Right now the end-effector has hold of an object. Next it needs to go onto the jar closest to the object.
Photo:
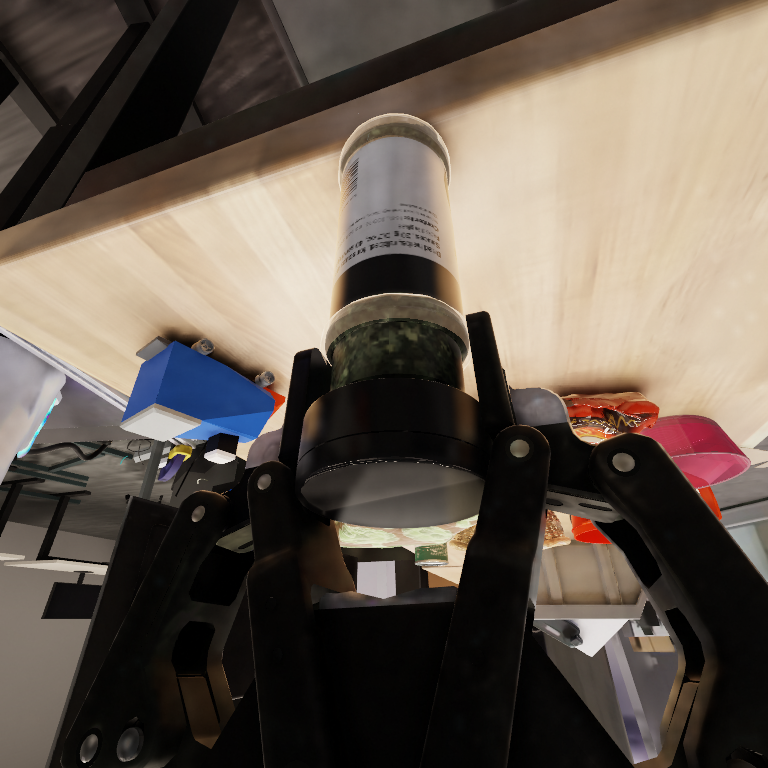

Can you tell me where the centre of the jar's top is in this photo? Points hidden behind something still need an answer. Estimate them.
x=397, y=409
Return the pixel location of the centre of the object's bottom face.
x=396, y=430
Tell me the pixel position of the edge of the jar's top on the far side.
x=397, y=436
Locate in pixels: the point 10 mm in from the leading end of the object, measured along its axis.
x=396, y=464
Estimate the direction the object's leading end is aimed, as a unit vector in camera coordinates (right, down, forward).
[0.01, -0.82, 0.57]
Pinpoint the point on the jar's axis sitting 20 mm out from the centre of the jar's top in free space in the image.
x=398, y=473
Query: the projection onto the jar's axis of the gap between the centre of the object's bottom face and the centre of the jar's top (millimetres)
10.7
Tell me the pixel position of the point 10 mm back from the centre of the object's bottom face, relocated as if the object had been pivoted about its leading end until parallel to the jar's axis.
x=396, y=465
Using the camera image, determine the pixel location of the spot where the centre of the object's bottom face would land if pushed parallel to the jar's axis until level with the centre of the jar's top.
x=395, y=395
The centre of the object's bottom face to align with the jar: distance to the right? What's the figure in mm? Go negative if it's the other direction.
0.5
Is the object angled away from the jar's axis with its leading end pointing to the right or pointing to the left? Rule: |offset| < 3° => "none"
none
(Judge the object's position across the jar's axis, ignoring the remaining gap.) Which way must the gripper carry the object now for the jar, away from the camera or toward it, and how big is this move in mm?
Away from the camera, 8.5 mm.
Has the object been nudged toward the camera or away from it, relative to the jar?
Toward it
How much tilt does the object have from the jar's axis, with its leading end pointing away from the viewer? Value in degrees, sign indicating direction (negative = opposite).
5
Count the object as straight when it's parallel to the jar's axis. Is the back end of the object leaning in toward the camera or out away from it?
toward
